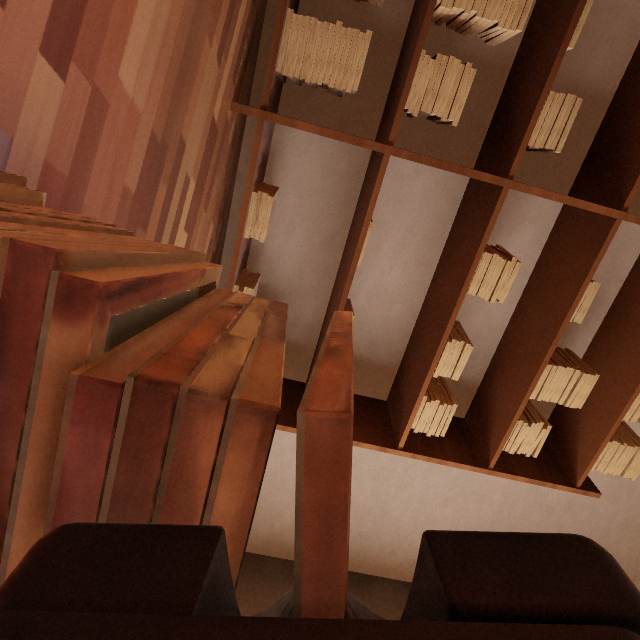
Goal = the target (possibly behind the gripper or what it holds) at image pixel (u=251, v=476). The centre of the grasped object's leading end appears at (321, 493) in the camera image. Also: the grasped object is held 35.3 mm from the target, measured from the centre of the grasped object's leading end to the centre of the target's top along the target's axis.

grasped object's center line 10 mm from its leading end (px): (341, 494)
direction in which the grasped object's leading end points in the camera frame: [-1.00, -0.03, 0.07]
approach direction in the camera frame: [-0.97, -0.23, -0.10]
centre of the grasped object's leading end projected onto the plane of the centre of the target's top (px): (251, 479)
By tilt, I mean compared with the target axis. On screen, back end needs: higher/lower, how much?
Lower, 8°
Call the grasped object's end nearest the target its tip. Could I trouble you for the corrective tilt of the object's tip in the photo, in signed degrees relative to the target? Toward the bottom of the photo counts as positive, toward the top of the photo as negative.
-8°
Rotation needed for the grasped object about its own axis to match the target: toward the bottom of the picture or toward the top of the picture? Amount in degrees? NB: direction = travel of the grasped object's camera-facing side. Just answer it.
down, 1 degree
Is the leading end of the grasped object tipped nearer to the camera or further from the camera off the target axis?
further
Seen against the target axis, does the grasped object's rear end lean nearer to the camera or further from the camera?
nearer
